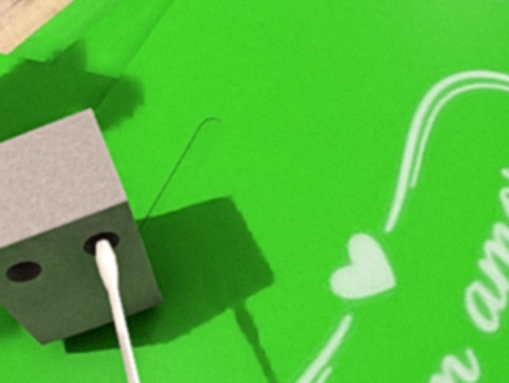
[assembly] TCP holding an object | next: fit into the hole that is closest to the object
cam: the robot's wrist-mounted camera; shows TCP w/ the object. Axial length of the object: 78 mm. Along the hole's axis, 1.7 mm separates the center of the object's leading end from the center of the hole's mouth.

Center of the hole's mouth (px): (101, 243)
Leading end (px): (101, 240)
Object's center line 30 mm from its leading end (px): (124, 341)
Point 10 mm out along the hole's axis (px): (111, 274)
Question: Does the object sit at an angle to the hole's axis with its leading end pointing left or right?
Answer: Right
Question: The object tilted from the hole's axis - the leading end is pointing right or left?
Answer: Right
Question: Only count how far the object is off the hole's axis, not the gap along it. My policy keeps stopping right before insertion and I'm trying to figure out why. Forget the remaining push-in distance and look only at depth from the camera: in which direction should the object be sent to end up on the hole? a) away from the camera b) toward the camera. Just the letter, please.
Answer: a
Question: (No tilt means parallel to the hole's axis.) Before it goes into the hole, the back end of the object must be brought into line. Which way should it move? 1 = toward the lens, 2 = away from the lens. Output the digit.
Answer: 2
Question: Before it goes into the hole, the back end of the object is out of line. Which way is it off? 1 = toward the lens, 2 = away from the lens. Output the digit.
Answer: 1
